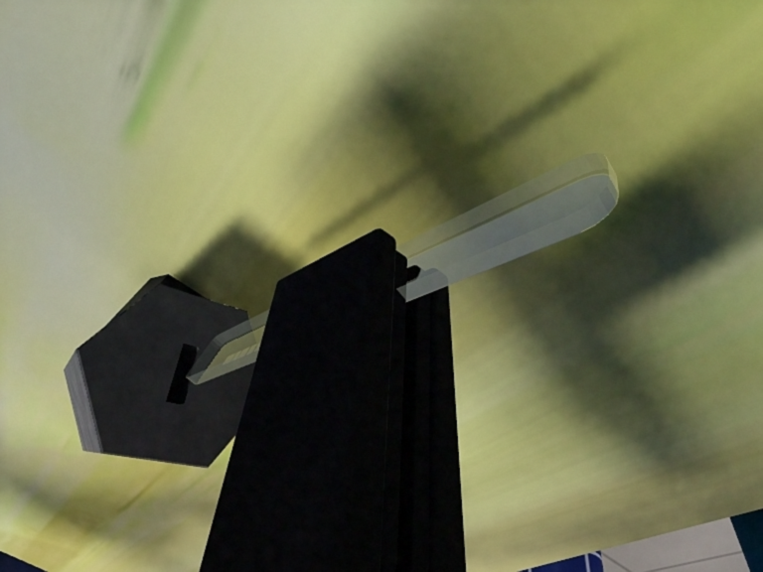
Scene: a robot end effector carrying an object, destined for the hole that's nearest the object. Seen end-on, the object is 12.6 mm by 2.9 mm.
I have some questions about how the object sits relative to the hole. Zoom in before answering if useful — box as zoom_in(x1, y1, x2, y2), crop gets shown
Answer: zoom_in(140, 310, 280, 450)
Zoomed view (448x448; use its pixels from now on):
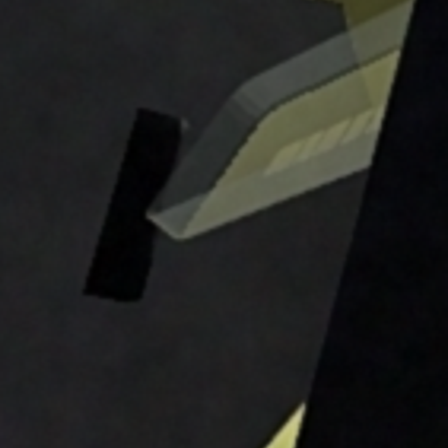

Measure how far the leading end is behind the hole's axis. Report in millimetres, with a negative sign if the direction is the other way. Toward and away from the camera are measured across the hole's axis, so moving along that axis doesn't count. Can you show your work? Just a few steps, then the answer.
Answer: Leading end at (205, 163), hole at (139, 204)
Gap along the axis ≈ 8.5 mm
Pushed straight in, it lands at (171, 178)
Its miss has a component of 39.7 px away from the viewer
Scale that way ≈ 14.35 px/mm
Offset = 39.7 / 14.35 = 2.8 mm
So: 2.8

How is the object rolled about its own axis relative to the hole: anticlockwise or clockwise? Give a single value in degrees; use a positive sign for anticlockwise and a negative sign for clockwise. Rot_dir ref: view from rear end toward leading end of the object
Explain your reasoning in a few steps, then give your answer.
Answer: Across its leading end, its midline runs from (190, 150) to (220, 176)
Matched to the hole, that would run from (186, 157) to (223, 169)
So it's rolled about 23° clockwise
So: -23

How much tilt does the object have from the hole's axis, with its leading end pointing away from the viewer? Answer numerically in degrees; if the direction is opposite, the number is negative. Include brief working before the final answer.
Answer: Leading end at (205, 163)
20 mm back along its center line: (371, 88)
If it were straight, that would be at (305, 119)
The difference has a component of 77.3 px away from the viewer
At about 15.95 px/mm, that's 77.3 / 15.95 = 4.8 mm
Its rear end leans asin(4.8 / 20) = 14° that way, so its leading end points toward the viewer
So: -14

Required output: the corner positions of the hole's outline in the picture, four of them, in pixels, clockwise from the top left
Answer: (138, 107), (192, 121), (139, 305), (82, 293)

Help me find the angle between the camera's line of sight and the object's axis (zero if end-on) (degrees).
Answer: 32°

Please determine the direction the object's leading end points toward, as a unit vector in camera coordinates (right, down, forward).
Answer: [-0.73, 0.32, 0.60]

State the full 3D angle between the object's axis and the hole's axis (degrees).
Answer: 14°
